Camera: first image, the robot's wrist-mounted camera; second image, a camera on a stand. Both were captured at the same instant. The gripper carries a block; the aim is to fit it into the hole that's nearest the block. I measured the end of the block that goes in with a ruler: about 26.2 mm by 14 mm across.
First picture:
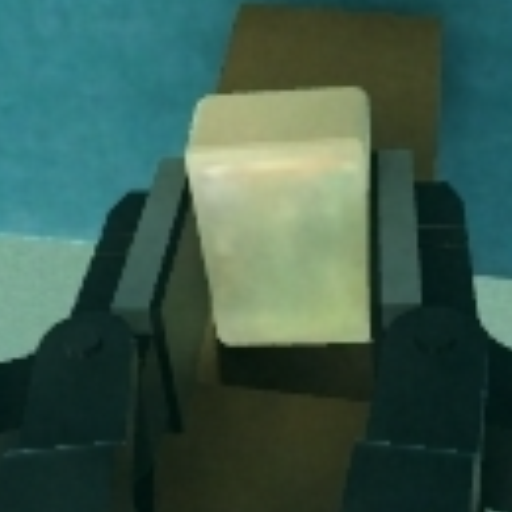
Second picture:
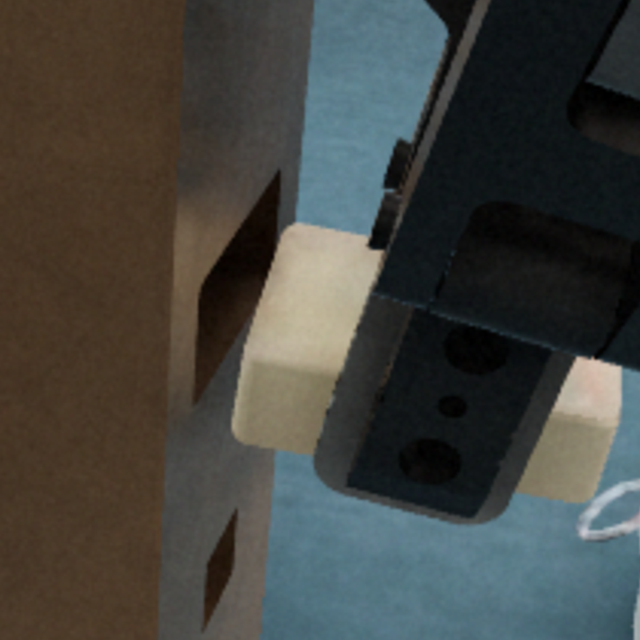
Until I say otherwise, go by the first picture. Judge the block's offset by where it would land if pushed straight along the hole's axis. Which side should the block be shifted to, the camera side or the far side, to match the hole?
The camera side, 4.6 mm.
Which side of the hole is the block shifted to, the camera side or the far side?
The far side, 4.6 mm.
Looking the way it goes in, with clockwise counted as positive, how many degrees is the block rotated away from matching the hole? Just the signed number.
-4
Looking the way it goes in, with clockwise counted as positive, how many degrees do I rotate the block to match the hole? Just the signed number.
+4
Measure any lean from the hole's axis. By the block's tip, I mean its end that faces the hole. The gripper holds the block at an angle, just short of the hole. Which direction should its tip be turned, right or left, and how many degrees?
Left, 5 degrees
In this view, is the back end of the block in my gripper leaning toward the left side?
Yes
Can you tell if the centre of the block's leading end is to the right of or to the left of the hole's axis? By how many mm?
1.6 mm right
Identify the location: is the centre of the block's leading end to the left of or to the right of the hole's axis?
Right
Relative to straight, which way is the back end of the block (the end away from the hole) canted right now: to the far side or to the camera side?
Far side
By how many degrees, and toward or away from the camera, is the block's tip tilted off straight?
4 degrees, toward the camera.
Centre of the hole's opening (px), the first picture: [289, 348]
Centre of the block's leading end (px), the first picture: [298, 315]
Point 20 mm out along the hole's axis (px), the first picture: [288, 269]
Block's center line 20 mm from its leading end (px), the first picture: [287, 229]
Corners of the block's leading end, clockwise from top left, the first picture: [228, 284], [375, 283], [374, 349], [219, 349]
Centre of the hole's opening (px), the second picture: [239, 281]
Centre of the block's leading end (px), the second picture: [254, 323]
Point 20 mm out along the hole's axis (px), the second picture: [408, 314]
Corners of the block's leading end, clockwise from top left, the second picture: [285, 217], [272, 304], [221, 438], [234, 345]
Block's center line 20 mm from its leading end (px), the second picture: [423, 355]
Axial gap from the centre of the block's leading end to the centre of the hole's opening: 2.4 mm
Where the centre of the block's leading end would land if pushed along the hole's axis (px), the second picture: [234, 319]
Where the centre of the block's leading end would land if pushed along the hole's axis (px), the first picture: [298, 324]
